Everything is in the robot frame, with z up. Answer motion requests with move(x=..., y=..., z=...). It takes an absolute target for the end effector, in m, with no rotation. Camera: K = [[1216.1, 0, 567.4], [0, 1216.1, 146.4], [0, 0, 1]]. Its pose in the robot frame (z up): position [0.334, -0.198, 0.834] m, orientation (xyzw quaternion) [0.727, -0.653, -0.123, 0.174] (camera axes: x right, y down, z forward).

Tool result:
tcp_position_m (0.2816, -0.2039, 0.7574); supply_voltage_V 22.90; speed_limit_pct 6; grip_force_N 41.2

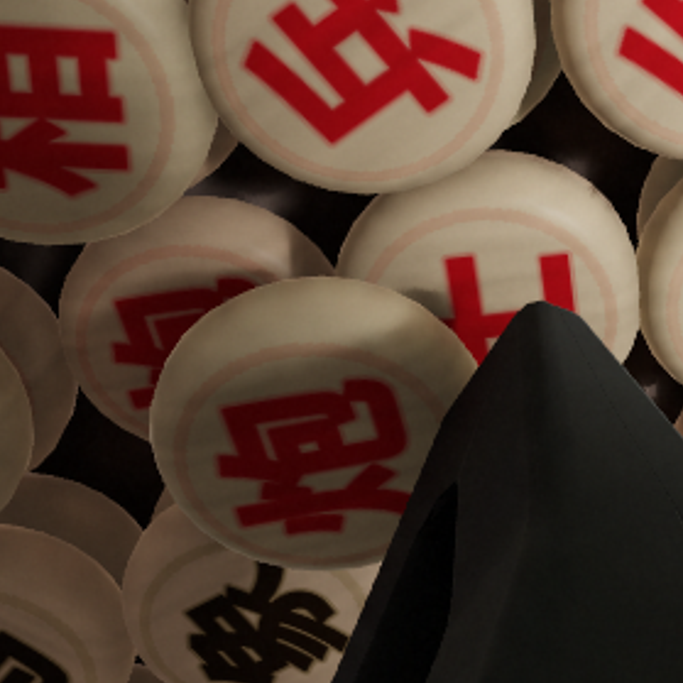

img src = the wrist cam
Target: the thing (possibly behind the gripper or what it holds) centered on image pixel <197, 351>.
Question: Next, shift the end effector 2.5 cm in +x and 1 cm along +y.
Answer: move(x=0.3066, y=-0.1939, z=0.7574)
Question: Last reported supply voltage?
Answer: 22.90 V
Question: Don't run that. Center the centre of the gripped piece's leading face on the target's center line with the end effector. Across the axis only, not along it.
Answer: move(x=0.2776, y=-0.1907, z=0.7574)
